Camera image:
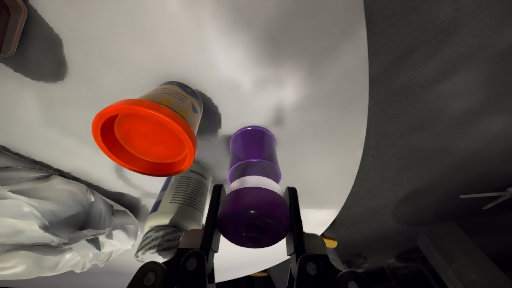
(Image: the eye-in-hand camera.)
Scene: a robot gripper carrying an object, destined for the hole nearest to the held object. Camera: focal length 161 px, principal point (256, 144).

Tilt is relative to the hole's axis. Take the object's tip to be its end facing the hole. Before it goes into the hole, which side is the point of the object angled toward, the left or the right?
It's angled toward the right.
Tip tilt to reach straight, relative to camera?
5° toward the camera.
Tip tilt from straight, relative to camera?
5° away from the camera.
